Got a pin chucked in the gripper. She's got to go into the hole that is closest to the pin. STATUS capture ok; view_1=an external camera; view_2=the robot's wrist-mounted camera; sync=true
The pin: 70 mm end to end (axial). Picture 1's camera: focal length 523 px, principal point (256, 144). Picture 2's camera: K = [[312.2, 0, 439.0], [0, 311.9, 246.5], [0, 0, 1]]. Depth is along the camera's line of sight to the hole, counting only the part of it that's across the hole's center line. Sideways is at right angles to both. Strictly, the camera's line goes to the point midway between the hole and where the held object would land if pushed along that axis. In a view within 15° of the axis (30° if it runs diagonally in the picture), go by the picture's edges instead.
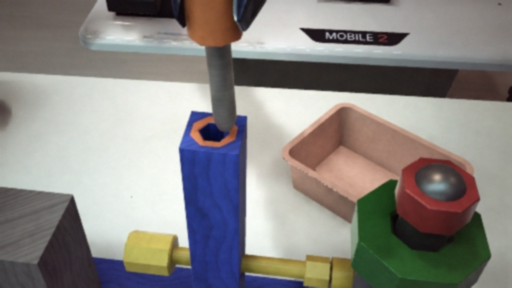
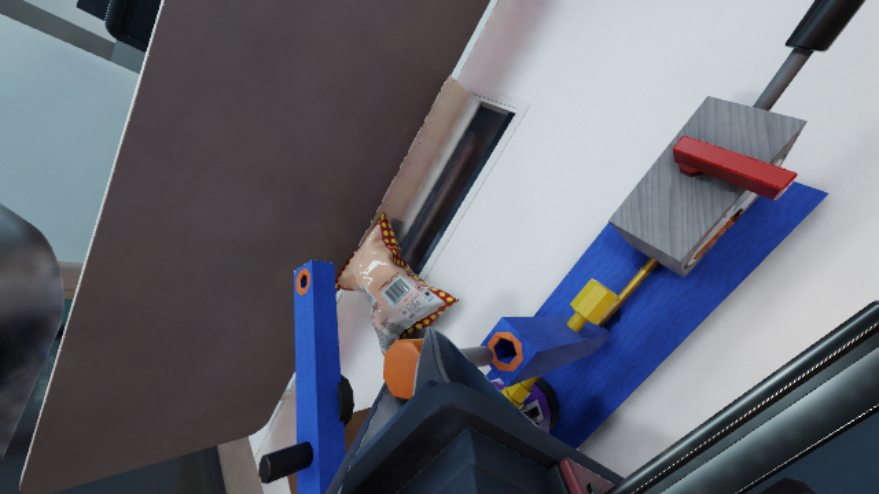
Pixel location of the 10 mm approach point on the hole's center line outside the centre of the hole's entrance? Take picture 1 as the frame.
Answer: (213, 113)
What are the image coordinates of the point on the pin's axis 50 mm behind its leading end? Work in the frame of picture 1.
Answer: (215, 20)
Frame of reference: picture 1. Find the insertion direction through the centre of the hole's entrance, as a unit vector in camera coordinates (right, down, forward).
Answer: [-0.02, 0.74, 0.67]
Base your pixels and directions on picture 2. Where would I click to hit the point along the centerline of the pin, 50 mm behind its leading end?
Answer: (434, 364)
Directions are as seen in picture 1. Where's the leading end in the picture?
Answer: (225, 127)
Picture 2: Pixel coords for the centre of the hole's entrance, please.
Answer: (504, 351)
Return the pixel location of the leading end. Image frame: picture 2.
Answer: (488, 355)
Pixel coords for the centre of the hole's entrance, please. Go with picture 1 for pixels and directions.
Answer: (214, 131)
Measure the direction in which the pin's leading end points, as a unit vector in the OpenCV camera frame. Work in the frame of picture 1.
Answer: [0.04, 0.77, 0.64]
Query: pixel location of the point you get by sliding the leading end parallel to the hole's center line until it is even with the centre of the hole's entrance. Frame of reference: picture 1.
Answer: (226, 137)
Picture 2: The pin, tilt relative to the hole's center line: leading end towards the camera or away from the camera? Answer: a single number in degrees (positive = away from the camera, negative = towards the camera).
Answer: 4
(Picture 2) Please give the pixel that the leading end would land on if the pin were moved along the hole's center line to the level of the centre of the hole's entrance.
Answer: (493, 354)
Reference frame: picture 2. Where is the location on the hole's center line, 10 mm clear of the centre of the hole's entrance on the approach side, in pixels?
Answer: (495, 352)
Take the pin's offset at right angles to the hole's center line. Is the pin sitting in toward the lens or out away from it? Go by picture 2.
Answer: out
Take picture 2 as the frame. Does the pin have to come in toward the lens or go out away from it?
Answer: in
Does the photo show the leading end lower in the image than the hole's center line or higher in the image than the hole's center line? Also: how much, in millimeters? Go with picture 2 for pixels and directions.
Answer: 0 mm
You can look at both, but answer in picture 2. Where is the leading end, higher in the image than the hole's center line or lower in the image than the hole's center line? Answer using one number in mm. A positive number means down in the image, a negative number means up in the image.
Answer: 0
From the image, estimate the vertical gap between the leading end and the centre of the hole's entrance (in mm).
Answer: 6 mm
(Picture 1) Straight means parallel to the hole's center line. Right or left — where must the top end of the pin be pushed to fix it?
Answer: It must be pushed to the right.
